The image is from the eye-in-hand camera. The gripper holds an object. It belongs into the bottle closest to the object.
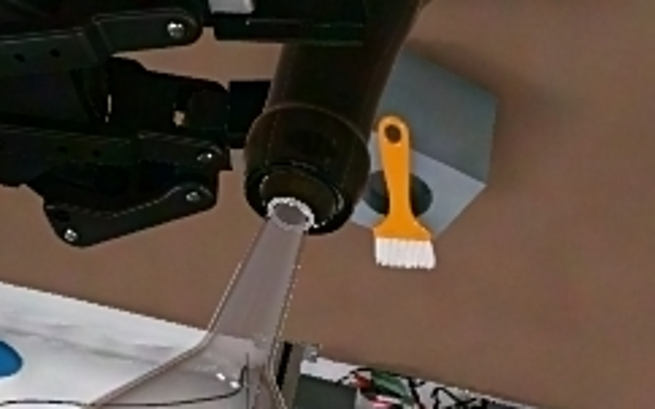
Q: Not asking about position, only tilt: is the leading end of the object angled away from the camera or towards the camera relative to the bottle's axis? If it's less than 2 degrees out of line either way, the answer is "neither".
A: neither
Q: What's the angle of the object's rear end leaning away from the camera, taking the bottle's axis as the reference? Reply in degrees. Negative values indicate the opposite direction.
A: 0
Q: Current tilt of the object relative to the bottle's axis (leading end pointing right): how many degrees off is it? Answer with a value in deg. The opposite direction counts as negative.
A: 5
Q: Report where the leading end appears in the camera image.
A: (291, 212)
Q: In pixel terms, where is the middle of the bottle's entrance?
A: (297, 201)
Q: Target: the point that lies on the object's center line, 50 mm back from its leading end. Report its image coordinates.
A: (227, 377)
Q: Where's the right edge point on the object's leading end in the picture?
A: (314, 221)
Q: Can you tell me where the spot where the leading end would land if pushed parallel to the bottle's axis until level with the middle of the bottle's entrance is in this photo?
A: (292, 207)
